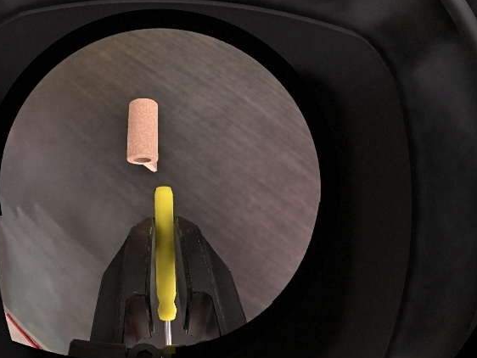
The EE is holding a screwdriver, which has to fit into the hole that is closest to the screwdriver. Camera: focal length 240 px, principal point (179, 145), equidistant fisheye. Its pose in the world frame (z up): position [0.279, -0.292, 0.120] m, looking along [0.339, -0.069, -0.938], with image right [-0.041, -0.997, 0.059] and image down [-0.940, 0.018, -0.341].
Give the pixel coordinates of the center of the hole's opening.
(142, 160)
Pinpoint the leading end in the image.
(163, 188)
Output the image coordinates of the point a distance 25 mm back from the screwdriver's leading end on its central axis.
(164, 240)
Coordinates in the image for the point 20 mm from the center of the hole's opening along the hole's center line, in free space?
(142, 197)
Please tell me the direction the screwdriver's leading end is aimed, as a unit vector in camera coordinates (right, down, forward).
[-0.03, -0.91, 0.41]
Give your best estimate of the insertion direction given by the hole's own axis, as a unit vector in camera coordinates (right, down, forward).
[-0.04, -0.94, 0.34]
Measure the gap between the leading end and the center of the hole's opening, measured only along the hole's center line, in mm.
17 mm
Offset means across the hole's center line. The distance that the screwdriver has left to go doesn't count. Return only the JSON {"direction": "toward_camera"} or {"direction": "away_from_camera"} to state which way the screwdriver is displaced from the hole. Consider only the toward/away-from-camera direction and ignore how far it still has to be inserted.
{"direction": "toward_camera"}
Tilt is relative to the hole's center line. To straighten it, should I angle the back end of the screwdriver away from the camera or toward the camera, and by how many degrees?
Away from the camera, 4.7 degrees
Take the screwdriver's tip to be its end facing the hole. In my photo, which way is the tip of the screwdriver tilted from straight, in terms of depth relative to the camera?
Away from the camera
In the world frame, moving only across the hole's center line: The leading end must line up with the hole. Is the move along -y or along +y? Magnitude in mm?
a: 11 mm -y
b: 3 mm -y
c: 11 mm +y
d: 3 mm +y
c
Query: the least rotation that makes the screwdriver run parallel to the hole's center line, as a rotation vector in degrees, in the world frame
[0, -5, 1]
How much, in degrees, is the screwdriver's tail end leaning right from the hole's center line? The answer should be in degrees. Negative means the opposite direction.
-0.8
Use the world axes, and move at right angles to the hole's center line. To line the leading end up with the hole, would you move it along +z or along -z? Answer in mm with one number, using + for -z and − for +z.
9
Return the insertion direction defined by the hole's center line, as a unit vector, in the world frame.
[1.00, 0.00, 0.00]
